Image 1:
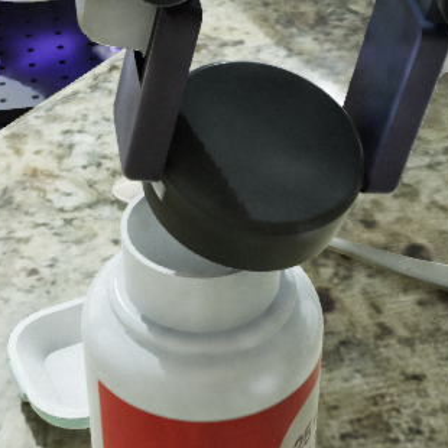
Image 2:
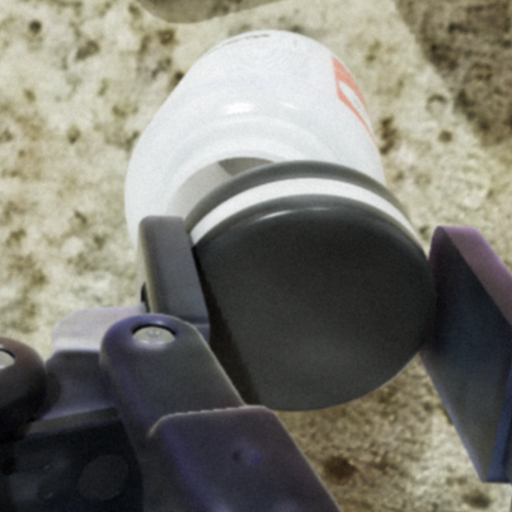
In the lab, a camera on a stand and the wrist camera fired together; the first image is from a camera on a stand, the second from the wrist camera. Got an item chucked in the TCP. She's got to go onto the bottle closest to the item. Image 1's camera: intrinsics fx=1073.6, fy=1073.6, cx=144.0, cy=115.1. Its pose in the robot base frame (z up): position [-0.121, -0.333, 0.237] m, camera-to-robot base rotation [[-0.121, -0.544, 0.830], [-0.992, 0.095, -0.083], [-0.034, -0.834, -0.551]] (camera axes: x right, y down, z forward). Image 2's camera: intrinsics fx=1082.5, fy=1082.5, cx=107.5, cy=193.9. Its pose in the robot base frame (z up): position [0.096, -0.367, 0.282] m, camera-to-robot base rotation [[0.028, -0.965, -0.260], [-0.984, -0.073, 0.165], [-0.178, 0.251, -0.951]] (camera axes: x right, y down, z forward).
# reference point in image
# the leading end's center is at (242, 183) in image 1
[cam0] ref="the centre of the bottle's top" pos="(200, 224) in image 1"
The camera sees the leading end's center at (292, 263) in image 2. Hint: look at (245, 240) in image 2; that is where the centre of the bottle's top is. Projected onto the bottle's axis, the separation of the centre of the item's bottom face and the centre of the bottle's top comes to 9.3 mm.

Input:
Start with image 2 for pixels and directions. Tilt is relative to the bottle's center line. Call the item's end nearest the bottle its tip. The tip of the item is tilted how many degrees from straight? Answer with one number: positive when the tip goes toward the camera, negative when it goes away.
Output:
+17°

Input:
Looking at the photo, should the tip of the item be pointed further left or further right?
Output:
It should be pointed further right.

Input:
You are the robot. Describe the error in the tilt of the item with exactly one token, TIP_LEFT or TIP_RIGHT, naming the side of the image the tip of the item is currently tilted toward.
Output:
TIP_LEFT
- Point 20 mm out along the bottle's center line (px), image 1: (199, 140)
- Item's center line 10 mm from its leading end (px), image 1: (255, 151)
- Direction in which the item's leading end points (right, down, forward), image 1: [-0.17, 0.63, 0.75]
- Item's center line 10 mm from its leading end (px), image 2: (300, 302)
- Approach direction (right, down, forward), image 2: [0.18, -0.25, 0.95]
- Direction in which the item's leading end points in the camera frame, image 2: [0.01, -0.54, 0.84]
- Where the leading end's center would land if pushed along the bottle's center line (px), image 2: (293, 246)
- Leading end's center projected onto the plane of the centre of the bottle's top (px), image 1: (241, 221)

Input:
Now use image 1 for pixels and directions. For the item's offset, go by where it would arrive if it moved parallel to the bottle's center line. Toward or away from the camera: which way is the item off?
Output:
Away from the camera
